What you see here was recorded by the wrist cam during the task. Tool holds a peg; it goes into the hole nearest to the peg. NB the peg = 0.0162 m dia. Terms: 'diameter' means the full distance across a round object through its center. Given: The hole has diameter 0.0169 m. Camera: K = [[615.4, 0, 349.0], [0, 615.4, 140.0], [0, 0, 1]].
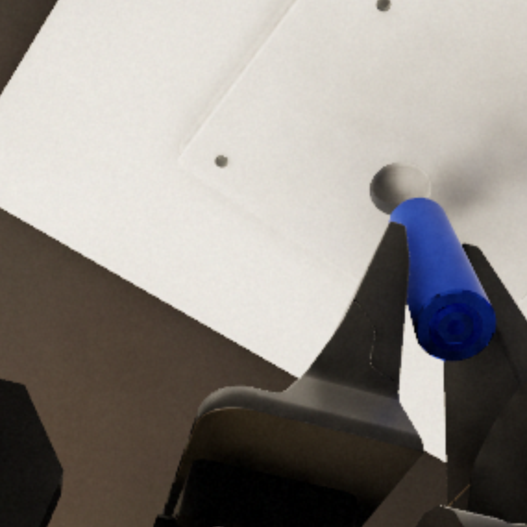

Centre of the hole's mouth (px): (400, 190)
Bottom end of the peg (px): (417, 224)
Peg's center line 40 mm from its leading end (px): (447, 303)
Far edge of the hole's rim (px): (405, 215)
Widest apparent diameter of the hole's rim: 61 px
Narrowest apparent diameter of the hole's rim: 53 px
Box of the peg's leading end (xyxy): [388, 196, 447, 251]
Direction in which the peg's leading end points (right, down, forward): [-0.05, -0.28, 0.96]
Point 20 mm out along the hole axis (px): (407, 227)
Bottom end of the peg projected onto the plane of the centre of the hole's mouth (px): (413, 204)

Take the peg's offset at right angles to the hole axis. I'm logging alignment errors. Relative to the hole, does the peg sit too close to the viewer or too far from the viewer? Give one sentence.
It sits too far from the viewer.

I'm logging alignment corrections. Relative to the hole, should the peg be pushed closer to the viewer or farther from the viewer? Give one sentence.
It should be pushed closer to the viewer.

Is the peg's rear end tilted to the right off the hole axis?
Yes

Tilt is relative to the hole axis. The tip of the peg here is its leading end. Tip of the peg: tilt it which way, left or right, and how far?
3.0° to the right

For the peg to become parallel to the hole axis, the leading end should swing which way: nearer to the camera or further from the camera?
Nearer

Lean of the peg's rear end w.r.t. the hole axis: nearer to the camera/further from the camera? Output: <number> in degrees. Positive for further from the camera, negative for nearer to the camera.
-6.7

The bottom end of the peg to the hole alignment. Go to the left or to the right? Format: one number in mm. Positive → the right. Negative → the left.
-2.8
